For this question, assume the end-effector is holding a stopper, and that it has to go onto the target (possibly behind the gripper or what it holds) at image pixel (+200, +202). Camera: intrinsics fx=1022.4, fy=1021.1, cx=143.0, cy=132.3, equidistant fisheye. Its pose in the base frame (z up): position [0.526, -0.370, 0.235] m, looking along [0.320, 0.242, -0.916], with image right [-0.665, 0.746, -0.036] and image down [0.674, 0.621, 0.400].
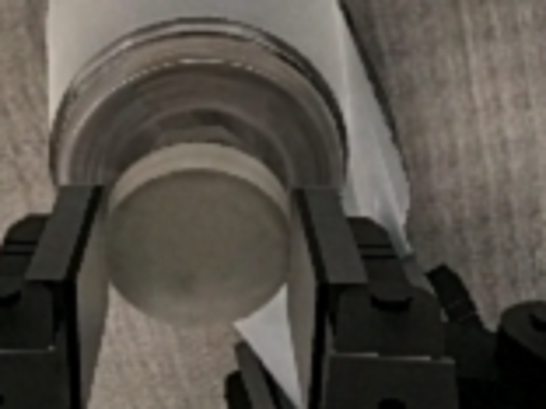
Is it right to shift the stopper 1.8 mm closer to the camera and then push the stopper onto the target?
Not yet. That move goes the wrong way. Tilt the stopper's back end 3 degrees closer to the camera, pivoting on its leading end. Shift the stopper 1.8 mm farther from the camera. Then push it straight on.
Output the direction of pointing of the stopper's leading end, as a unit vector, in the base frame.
[-0.05, -0.02, -1.00]
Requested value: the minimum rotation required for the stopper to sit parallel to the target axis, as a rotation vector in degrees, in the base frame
[1, -3, 0]
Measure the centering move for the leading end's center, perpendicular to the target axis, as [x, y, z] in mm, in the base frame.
[1.0, 1.5, 0.0]
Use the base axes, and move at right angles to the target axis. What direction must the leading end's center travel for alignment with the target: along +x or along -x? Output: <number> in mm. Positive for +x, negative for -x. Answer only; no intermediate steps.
1.0
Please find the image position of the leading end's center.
(198, 225)
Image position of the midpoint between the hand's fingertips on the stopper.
(197, 259)
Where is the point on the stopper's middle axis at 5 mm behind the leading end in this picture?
(198, 242)
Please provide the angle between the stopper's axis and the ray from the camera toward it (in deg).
32
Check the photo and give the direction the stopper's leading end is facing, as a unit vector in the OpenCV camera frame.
[0.05, -0.45, 0.89]
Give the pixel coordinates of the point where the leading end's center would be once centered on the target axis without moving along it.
(201, 235)
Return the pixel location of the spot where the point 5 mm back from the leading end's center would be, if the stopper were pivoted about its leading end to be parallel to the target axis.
(198, 240)
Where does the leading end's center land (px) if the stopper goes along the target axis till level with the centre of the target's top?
(197, 193)
